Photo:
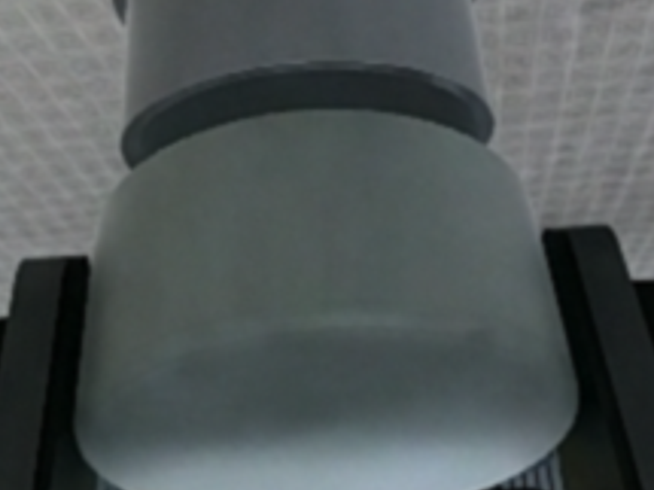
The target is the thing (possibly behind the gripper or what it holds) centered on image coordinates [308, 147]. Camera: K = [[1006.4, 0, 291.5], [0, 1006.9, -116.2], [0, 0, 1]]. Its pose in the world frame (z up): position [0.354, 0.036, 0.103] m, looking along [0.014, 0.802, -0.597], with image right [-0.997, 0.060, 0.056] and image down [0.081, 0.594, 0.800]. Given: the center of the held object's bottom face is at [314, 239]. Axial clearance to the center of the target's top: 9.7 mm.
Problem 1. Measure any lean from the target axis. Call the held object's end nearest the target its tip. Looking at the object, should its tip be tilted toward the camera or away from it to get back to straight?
toward

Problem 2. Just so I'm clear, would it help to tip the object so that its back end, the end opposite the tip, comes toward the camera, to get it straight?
No

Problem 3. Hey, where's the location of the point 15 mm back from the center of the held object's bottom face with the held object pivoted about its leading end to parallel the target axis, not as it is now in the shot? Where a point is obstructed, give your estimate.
[324, 377]

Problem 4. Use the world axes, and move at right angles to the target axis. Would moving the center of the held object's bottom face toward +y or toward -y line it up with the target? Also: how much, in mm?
5 mm -y

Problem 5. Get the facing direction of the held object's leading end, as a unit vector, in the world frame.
[0.00, 0.21, -0.98]

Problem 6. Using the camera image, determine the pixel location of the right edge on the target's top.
[494, 134]

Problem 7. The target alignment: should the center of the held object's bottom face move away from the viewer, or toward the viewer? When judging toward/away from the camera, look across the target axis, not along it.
Toward

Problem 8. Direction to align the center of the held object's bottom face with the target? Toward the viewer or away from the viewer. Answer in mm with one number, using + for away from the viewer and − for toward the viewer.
-5

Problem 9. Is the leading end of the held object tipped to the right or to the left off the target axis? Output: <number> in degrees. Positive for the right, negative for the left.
0.0

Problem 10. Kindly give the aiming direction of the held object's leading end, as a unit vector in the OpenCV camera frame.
[-0.05, -0.66, 0.75]

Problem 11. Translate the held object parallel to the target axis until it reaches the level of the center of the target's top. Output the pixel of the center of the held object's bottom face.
[309, 161]

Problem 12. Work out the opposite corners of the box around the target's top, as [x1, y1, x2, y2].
[120, 62, 494, 210]

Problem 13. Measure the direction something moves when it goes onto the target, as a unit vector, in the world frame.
[0.00, 0.00, -1.00]

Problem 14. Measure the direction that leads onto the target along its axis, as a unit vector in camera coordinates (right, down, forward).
[-0.06, -0.80, 0.60]

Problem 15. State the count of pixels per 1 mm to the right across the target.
8.3

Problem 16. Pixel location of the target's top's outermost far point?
[312, 210]

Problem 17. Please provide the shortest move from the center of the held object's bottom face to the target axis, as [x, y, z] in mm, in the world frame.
[-0.1, -4.6, 0.0]
